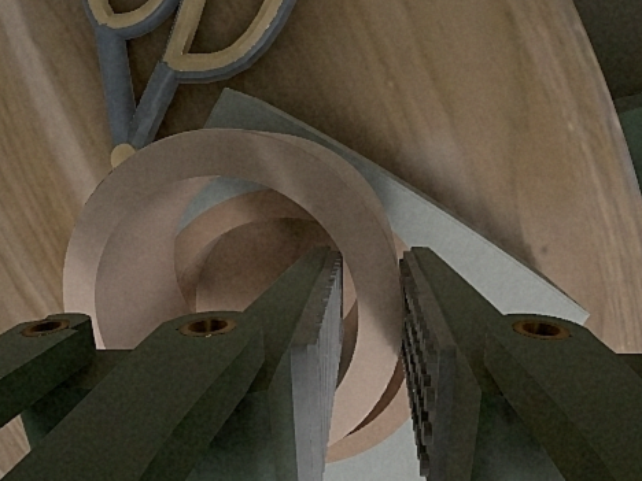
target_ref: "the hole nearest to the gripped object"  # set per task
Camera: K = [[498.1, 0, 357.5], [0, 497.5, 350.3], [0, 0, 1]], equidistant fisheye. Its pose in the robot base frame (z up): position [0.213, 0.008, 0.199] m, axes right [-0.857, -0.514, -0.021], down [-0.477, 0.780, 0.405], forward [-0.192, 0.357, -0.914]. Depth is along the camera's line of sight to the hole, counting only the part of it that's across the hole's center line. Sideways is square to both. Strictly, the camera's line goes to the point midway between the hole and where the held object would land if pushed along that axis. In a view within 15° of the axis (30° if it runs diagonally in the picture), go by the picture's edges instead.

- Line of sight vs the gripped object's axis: 18°
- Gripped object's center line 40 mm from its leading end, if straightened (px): (231, 305)
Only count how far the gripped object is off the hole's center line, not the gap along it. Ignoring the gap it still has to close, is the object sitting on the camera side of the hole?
Yes
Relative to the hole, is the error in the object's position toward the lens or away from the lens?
Toward the lens
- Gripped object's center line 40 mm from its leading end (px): (229, 304)
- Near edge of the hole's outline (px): (349, 235)
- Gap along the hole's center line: 1.7 mm
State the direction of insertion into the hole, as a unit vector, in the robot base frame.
[0.00, 0.00, -1.00]
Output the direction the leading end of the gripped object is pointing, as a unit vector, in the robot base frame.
[-0.01, 0.00, -1.00]
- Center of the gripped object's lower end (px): (264, 263)
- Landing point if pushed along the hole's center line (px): (266, 261)
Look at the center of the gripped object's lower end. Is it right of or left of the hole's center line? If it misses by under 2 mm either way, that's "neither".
Left
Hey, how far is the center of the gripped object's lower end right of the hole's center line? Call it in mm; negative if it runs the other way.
-18.0
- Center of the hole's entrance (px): (286, 342)
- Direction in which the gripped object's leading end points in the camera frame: [0.03, -0.40, 0.92]
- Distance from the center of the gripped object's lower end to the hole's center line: 27.5 mm
